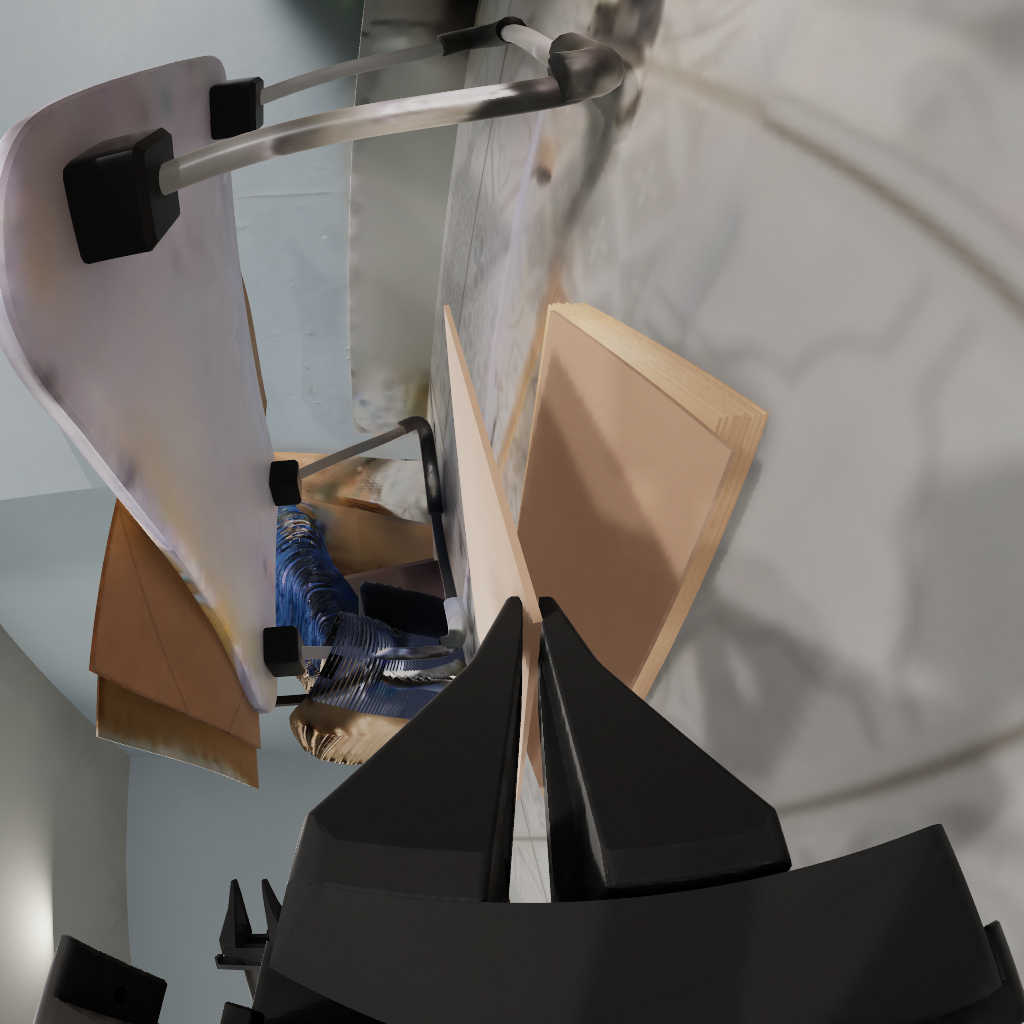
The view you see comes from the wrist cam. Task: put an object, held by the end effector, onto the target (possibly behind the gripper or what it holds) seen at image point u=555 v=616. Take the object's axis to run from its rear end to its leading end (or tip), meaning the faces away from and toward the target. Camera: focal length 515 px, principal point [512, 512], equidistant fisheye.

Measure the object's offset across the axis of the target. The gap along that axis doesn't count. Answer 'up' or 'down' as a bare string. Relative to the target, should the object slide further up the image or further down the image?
up
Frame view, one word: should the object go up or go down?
up
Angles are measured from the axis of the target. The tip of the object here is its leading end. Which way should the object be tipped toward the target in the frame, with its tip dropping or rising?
dropping
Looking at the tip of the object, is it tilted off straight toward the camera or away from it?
Toward
